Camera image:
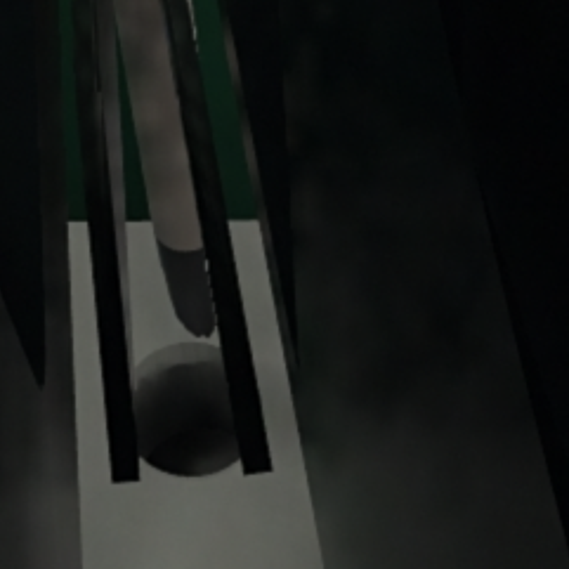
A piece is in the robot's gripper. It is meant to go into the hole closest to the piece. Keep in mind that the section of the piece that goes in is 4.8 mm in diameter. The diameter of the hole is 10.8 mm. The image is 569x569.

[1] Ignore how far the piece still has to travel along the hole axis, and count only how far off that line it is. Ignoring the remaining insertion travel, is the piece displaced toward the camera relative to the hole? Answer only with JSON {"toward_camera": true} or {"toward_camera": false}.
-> {"toward_camera": false}
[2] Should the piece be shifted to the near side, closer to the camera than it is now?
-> Yes
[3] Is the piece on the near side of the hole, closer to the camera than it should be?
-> No
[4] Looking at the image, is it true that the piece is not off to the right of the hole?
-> No
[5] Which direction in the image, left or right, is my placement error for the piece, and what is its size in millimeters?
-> Right, 1.7 mm
